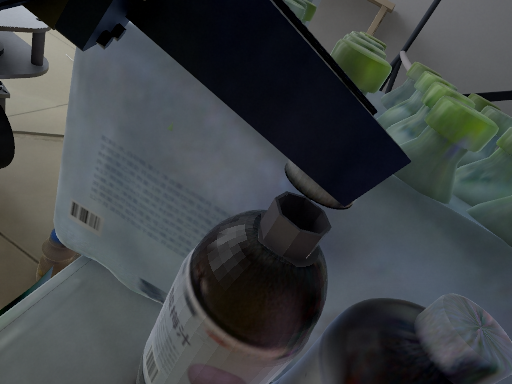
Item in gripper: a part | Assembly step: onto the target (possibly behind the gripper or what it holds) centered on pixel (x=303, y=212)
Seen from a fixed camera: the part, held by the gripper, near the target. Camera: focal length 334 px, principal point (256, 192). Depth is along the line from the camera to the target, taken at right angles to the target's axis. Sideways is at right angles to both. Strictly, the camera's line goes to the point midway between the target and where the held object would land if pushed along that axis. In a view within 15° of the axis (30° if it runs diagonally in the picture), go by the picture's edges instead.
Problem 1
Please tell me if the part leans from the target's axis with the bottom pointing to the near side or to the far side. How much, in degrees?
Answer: Far side, 1°

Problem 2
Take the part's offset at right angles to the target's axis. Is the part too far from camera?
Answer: Yes
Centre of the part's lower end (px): (319, 183)
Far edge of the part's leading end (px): (327, 170)
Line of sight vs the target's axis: 59°
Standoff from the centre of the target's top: 11.6 mm
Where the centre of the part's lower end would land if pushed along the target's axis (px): (305, 203)
